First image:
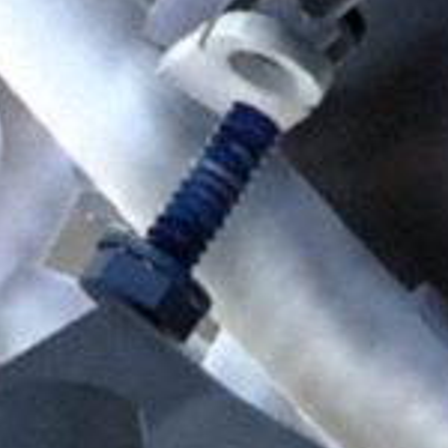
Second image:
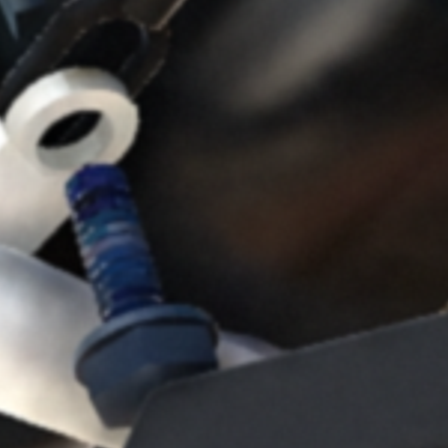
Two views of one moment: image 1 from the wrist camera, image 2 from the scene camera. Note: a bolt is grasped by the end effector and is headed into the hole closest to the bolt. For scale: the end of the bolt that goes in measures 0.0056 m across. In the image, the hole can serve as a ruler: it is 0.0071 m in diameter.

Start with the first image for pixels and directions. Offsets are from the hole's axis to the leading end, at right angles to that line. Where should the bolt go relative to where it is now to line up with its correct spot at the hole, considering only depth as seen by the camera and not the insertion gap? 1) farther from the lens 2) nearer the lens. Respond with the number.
2
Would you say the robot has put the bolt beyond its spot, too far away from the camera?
Yes
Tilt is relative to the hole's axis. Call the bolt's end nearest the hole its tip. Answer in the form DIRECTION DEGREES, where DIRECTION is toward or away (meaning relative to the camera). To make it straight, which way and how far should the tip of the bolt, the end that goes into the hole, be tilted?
away 5
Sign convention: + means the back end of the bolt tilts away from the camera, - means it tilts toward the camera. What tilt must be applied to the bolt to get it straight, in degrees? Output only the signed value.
-5
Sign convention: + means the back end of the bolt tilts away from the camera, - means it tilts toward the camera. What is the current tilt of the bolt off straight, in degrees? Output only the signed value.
+5
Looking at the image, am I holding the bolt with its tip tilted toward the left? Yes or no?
No
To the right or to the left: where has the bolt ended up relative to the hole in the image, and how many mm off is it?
To the right, 1.5 mm
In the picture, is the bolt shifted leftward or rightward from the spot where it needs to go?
It's shifted rightward.
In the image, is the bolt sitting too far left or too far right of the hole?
Right
